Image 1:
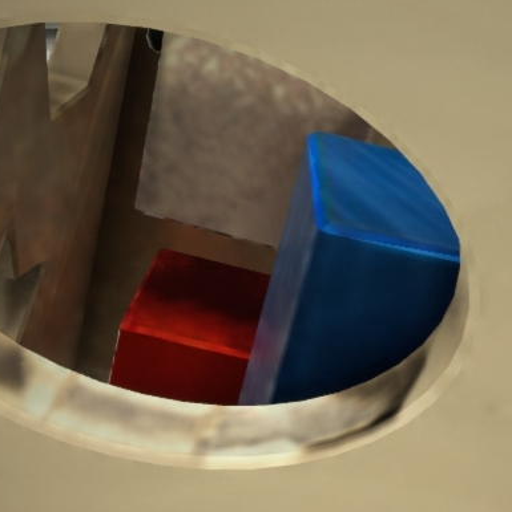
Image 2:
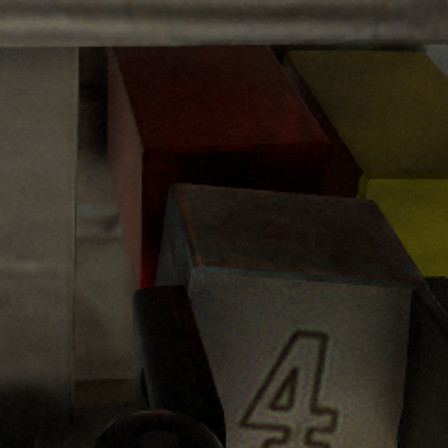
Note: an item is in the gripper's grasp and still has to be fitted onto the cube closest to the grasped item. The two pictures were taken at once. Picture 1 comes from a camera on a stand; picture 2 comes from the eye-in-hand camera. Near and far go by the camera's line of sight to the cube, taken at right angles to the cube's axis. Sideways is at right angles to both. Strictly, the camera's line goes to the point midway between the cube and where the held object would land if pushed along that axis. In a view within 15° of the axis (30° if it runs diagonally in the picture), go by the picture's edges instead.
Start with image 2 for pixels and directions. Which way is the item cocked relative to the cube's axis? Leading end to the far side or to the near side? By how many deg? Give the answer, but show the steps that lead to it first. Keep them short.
If it were straight, the item would be seen about 31° from end-on
It's seen about 28° from end-on
Its back end leans 31 - 28 = 3° to the near side, so its leading end points to the far side
So: 3 degrees to the far side

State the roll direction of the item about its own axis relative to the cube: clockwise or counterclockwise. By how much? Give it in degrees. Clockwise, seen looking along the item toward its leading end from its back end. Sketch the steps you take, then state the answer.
Across its leading end, its midline runs from (155, 276) to (357, 292)
Matched to the cube, that would run from (154, 287) to (359, 281)
So it's rolled about 7° clockwise
So: 7 degrees clockwise

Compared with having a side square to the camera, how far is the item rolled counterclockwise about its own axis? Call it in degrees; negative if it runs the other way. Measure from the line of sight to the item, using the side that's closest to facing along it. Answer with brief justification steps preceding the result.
Across its leading end, its midline runs from (155, 276) to (357, 292)
Square to the camera, that would run from (161, 320) to (355, 248)
So it's rolled about 27° clockwise
So: -27

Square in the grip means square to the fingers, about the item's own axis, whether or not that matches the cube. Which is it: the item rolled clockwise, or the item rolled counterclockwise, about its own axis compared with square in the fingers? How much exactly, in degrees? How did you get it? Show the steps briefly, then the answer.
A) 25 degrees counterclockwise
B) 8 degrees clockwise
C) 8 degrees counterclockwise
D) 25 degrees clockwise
Across its leading end, its midline runs from (155, 276) to (357, 292)
Square in the fingers, that would run from (154, 289) to (359, 280)
So it's rolled about 8° clockwise
So: B
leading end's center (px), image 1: (255, 210)
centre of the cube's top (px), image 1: (229, 302)
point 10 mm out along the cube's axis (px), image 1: (243, 248)
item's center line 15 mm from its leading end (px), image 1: (275, 117)
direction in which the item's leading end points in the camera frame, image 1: [-0.25, 0.91, 0.32]
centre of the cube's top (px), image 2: (234, 232)
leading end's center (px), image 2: (257, 284)
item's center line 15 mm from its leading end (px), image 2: (276, 334)
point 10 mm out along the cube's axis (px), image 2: (246, 263)
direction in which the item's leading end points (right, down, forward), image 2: [-0.04, -0.36, 0.93]
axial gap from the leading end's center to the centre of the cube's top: 16.7 mm
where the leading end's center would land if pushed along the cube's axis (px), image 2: (236, 231)
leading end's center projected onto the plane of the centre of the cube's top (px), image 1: (231, 303)
